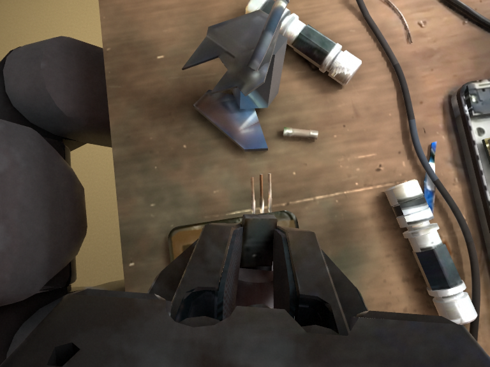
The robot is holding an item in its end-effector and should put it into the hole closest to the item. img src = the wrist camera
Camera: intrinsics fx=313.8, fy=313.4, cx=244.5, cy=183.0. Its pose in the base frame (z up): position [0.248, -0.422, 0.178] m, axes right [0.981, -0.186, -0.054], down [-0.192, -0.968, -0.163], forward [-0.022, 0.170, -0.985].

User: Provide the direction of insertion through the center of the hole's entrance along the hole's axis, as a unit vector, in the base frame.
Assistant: [-0.25, -0.90, -0.36]
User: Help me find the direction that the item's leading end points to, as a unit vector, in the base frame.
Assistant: [-0.26, -0.90, -0.35]
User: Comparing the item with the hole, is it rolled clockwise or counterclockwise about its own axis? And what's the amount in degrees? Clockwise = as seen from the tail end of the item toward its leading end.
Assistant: counterclockwise, 15°
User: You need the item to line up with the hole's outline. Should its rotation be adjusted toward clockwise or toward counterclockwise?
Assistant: It should be adjusted toward clockwise.
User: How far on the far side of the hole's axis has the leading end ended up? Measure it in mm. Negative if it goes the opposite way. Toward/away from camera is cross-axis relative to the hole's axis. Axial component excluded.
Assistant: 0
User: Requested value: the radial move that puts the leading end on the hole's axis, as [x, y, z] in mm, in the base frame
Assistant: [-0.2, 0.0, 0.2]
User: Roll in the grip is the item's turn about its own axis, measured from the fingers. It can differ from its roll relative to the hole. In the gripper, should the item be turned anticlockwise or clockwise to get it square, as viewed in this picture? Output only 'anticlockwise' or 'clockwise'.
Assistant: clockwise
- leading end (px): [254, 263]
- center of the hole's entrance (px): [253, 265]
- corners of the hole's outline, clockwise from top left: [235, 260], [271, 264], [271, 270], [234, 267]
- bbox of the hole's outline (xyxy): [234, 260, 271, 270]
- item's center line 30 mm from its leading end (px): [261, 178]
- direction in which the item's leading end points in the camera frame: [-0.07, 0.98, 0.20]
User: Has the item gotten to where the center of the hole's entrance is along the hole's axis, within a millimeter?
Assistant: yes
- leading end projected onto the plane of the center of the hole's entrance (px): [254, 265]
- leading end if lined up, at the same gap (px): [253, 263]
